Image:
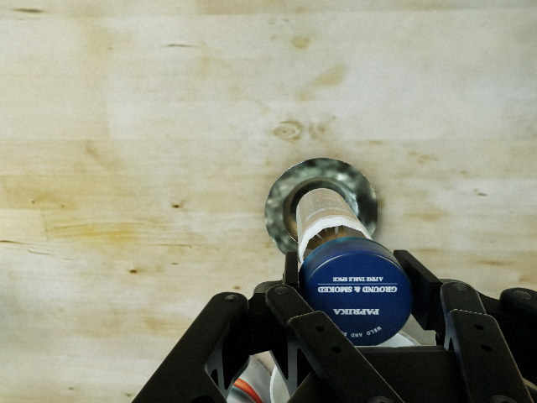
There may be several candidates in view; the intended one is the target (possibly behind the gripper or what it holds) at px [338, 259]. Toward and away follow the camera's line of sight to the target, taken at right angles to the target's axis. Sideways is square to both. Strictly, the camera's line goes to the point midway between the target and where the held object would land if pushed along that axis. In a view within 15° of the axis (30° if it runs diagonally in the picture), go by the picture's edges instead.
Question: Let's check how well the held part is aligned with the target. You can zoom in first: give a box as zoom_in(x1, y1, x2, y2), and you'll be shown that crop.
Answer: zoom_in(250, 180, 450, 380)
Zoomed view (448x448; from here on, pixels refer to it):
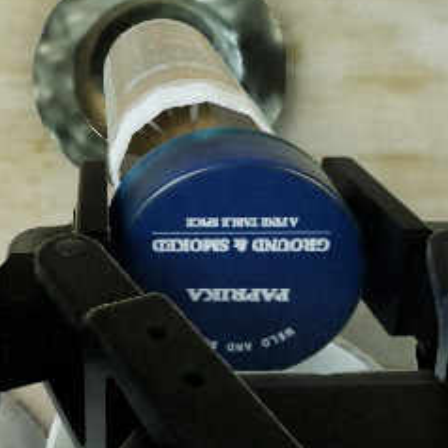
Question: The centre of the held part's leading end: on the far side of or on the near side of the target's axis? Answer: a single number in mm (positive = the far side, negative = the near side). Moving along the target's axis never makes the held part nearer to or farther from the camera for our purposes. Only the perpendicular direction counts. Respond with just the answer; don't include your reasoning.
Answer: -0.4
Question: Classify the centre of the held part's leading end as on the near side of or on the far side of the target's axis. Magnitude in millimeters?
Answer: near side, 0.4 mm
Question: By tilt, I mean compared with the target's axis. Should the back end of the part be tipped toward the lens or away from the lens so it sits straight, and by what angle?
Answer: Toward the lens, 2°
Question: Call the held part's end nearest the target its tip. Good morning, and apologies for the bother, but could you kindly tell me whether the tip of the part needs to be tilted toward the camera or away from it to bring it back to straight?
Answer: Away
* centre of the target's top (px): (198, 178)
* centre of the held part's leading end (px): (222, 234)
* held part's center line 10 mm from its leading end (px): (231, 259)
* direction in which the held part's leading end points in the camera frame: [0.05, -0.27, 0.96]
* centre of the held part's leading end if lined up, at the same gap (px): (221, 236)
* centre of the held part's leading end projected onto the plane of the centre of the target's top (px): (199, 176)
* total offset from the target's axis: 0.5 mm
